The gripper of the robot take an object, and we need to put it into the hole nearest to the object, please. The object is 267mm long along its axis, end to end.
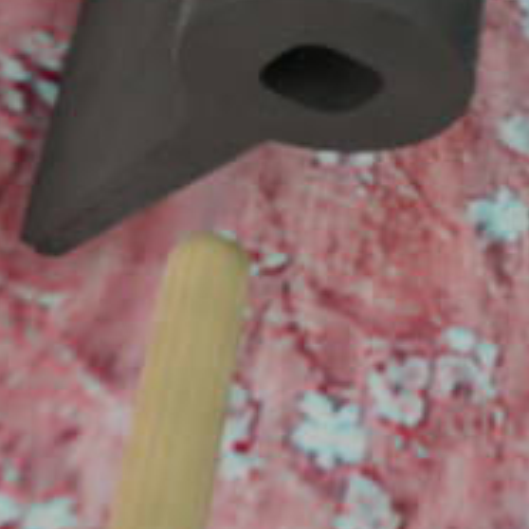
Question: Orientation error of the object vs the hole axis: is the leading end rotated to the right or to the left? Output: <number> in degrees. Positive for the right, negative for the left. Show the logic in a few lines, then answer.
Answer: Leading end at [214, 242]
20 mm back along its center line: [172, 451]
If it were straight, that would be at [171, 462]
The difference has a component of 0.1 px to the right
At about 12.37 px/mm, that's 0.1 / 12.37 = 0.0 mm
Its tail end leans asin(0.0 / 20) = 0° that way
Answer: 0
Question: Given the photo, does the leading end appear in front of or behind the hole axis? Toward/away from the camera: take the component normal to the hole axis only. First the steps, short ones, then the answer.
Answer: Leading end at [214, 242], hole at [321, 80]
Gap along the axis ≈ 16.5 mm
Pushed straight in, it lands at [245, 81]
Its miss has a component of 14.3 px away from the viewer
Scale that way ≈ 5.67 px/mm
Offset = 14.3 / 5.67 = 2.5 mm
Answer: Behind
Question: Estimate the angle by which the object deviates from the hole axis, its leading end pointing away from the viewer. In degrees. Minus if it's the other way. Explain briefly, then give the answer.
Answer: If it were straight, the object would be seen about 66° from end-on
It's seen about 58° from end-on
Its tail end leans 66 - 58 = 8° toward the viewer, so its leading end points away from the viewer
Answer: 8
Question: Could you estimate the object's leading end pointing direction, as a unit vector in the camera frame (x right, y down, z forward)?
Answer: [0.18, -0.84, 0.52]
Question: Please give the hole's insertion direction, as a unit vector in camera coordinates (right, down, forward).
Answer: [0.19, -0.90, 0.39]
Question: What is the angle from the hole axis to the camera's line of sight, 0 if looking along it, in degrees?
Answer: 59
